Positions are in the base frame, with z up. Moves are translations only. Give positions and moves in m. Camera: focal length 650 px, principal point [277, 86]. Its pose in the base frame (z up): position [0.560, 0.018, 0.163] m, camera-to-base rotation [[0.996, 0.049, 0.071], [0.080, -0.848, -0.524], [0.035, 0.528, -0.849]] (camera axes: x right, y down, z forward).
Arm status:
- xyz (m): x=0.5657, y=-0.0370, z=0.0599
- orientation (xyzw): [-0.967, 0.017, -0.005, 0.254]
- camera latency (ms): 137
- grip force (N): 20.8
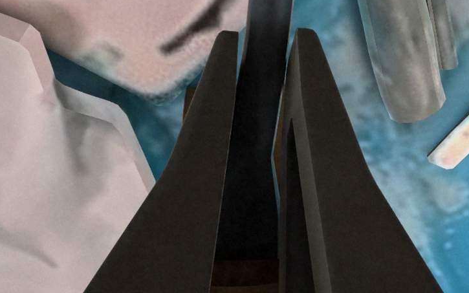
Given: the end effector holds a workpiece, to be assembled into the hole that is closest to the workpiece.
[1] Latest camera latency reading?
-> 137 ms

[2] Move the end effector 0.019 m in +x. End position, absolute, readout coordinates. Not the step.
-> x=0.5847, y=-0.0370, z=0.0599
